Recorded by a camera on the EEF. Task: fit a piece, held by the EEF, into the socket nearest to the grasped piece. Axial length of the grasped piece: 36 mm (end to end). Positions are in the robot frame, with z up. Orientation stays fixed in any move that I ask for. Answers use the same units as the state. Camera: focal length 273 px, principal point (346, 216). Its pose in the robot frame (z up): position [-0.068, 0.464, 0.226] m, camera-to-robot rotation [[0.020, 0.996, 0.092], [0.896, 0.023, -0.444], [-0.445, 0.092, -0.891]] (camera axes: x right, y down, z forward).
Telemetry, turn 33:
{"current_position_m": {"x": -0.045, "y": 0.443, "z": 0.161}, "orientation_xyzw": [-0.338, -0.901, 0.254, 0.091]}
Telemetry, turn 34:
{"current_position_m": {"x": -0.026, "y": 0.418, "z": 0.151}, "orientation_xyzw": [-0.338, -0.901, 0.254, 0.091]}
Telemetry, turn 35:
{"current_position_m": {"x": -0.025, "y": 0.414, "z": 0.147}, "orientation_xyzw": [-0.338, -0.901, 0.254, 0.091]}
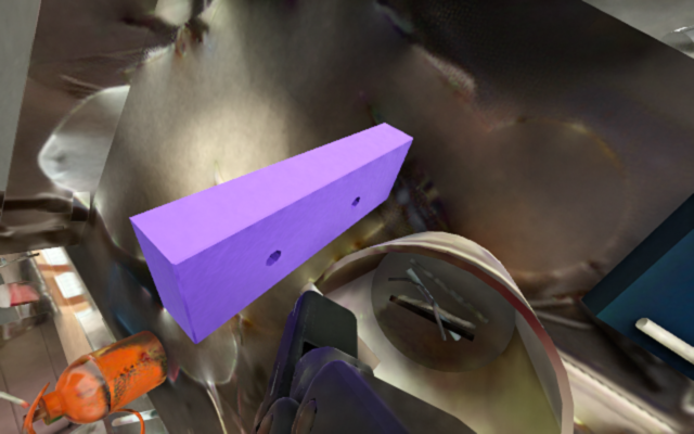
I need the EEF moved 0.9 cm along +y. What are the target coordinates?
{"x": -0.025, "y": 0.423, "z": 0.147}
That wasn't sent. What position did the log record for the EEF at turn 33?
{"x": -0.045, "y": 0.443, "z": 0.161}
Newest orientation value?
[-0.338, -0.901, 0.254, 0.091]
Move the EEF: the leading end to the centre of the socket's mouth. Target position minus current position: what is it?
{"x": -0.010, "y": -0.014, "z": 0.001}
